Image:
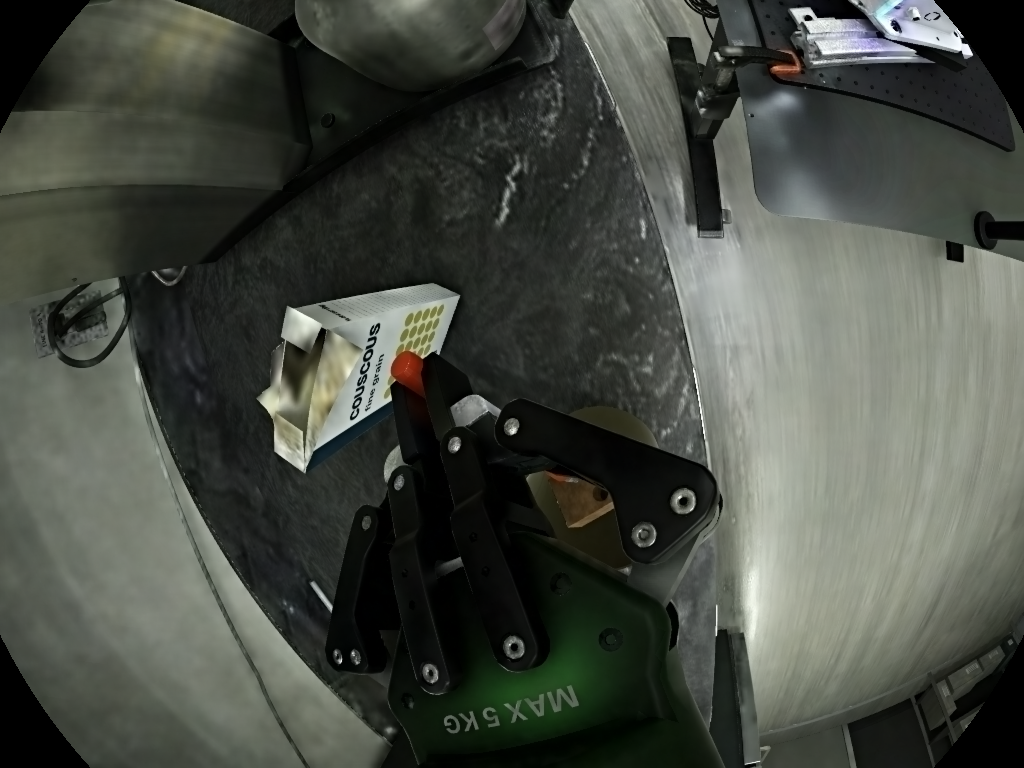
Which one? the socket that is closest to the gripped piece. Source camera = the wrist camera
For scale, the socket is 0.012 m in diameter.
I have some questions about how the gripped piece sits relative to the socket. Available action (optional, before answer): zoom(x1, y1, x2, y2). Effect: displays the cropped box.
zoom(540, 430, 640, 530)
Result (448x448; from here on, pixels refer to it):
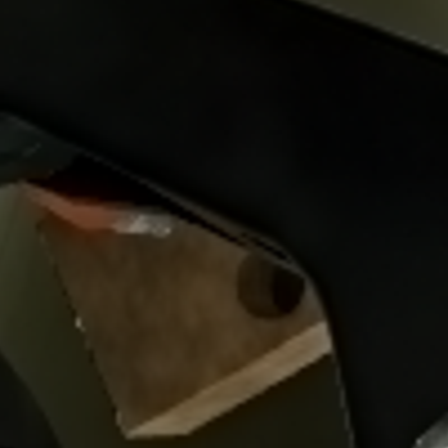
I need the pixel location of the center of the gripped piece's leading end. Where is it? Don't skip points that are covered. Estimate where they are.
(173, 232)
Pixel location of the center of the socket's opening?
(270, 281)
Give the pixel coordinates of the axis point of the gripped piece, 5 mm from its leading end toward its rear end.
(158, 222)
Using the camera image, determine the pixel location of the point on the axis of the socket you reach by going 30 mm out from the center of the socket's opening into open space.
(176, 271)
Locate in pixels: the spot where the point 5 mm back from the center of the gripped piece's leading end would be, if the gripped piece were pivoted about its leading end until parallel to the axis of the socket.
(156, 229)
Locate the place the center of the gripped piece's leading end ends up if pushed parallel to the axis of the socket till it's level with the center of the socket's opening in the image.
(263, 246)
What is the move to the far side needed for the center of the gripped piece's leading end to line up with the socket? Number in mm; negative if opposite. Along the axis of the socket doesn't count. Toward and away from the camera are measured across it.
-2.2
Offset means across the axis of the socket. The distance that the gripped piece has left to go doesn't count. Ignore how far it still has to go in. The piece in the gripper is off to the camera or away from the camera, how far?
Away from the camera, 2.2 mm.
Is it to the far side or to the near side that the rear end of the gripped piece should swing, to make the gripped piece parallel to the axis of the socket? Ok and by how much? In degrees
Hard to tell from this view: probably between 22.0° to the near side and 7.0° to the far side. A closer look or another angle would help.
